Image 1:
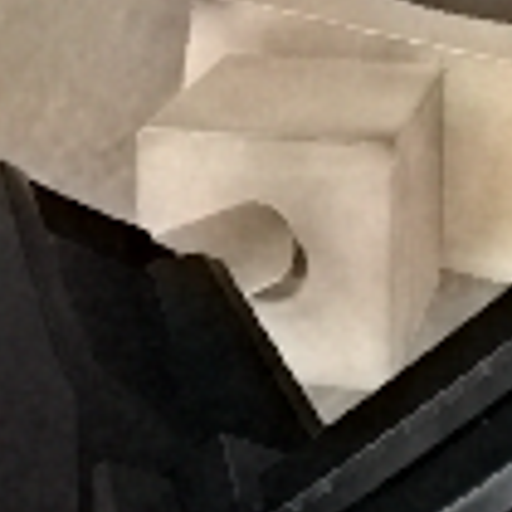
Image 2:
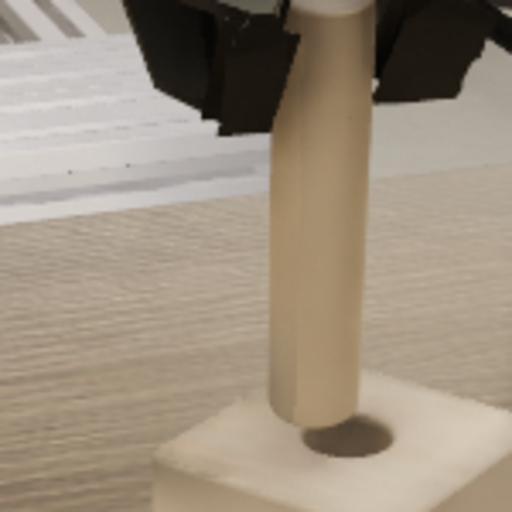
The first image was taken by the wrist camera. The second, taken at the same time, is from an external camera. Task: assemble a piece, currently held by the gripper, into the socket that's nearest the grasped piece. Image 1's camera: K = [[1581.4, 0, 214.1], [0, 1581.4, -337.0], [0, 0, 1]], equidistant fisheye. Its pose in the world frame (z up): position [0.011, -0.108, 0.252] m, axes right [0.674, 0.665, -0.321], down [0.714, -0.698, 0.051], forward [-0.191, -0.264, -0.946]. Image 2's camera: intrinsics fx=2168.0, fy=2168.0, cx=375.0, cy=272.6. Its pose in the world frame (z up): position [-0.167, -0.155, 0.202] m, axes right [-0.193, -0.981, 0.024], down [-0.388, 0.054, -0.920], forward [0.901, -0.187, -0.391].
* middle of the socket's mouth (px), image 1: (264, 263)
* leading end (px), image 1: (256, 243)
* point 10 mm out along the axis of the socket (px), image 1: (235, 301)
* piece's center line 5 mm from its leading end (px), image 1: (235, 252)
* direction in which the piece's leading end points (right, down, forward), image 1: [0.45, 0.14, 0.88]
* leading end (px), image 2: (313, 401)
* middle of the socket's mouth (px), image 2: (347, 434)
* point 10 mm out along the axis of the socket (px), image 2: (349, 346)
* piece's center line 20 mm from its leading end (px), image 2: (318, 240)
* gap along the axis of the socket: 5.6 mm
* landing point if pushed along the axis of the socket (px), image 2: (312, 450)
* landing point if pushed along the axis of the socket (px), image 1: (271, 223)
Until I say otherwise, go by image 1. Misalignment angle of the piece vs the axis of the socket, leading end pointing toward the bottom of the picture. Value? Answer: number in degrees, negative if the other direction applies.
10.5
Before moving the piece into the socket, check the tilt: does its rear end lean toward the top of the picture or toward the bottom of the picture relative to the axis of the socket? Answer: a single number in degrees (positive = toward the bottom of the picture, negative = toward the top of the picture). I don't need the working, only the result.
-10.5
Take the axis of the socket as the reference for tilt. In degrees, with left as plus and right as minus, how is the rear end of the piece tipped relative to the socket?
+8.2°
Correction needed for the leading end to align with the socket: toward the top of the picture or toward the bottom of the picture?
down
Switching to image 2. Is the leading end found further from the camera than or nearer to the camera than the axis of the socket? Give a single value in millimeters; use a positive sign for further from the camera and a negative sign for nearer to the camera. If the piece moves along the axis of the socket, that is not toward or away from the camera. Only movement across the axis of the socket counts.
-3.6
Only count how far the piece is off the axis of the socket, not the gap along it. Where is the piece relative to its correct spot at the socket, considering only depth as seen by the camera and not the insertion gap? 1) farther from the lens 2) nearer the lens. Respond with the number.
2
